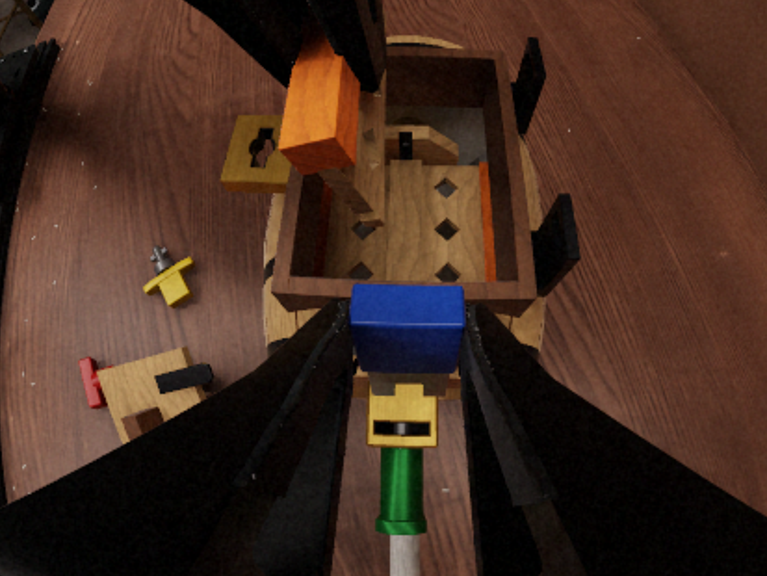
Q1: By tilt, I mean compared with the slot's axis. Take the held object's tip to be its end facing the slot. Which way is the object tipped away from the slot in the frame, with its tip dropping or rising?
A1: dropping

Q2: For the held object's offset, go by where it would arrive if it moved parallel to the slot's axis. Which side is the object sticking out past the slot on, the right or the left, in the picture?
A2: right

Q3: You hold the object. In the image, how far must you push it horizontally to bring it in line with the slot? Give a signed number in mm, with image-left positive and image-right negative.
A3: +2 mm

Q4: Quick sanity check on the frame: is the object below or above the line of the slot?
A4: Above
